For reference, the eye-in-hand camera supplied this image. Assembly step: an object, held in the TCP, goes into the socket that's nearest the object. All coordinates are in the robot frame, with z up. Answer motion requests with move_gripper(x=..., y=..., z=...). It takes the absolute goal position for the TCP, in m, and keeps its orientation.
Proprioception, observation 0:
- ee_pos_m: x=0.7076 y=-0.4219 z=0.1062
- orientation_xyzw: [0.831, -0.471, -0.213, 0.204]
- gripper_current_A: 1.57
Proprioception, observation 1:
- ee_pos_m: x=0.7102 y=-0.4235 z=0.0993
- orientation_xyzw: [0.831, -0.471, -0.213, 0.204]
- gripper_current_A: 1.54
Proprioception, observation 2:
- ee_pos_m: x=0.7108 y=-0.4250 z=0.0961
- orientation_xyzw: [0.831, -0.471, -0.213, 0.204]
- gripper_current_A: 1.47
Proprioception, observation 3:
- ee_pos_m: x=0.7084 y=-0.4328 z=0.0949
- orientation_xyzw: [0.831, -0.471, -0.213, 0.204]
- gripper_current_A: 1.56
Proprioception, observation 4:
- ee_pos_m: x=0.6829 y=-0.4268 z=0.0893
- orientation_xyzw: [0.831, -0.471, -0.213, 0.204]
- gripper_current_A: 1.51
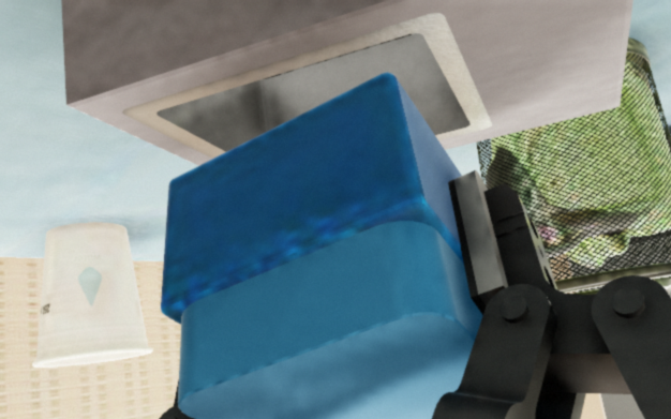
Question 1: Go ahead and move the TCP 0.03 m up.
move_gripper(x=0.6829, y=-0.4268, z=0.1193)
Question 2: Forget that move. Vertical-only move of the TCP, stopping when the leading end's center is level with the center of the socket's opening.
move_gripper(x=0.6829, y=-0.4268, z=0.0680)
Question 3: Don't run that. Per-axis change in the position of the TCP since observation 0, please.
x=-0.0247 y=-0.0049 z=-0.0169
